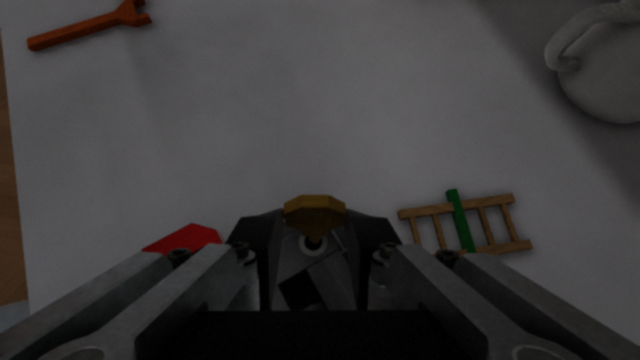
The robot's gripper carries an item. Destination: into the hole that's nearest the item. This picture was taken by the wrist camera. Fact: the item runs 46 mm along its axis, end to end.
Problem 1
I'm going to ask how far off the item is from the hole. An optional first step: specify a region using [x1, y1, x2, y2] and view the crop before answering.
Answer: [250, 190, 350, 290]
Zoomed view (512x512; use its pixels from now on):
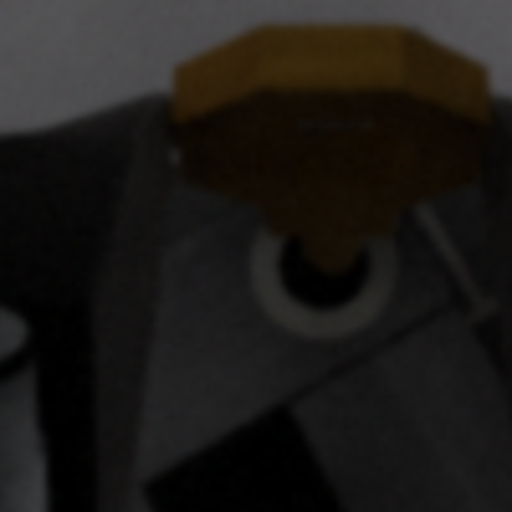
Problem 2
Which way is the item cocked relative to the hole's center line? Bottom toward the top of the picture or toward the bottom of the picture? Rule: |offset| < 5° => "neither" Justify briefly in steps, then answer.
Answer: Bottom at (331, 257)
30 mm back along its center line: (331, 137)
If it were straight, that would be at (325, 193)
The difference has a component of 57.6 px toward the top of the picture
At about 11.49 px/mm, that's 57.6 / 11.49 = 5.0 mm
Its top leans asin(5.0 / 30) = 10° that way, so its bottom points toward the bottom of the picture
=> Down
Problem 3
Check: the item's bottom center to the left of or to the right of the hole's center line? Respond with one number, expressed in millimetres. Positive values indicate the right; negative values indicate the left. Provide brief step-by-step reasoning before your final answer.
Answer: Bottom at (331, 257), hole at (324, 264)
Gap along the axis ≈ 1.6 mm
Pushed straight in, it lands at (332, 260)
Its miss has a component of 8.0 px to the right
Scale that way ≈ 9.77 px/mm
Offset = 8.0 / 9.77 = 0.8 mm
=> 0.8
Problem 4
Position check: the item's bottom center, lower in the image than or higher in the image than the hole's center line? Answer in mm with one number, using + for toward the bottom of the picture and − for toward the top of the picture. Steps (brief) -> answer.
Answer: Bottom at (331, 257), hole at (324, 264)
Gap along the axis ≈ 1.6 mm
Pushed straight in, it lands at (332, 260)
Its miss has a component of 4.0 px toward the top of the picture
Scale that way ≈ 9.79 px/mm
Offset = 4.0 / 9.79 = 0.4 mm
=> -0.4
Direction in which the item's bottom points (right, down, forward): [-0.01, 0.50, 0.86]
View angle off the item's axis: 20°
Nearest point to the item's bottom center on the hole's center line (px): (323, 261)
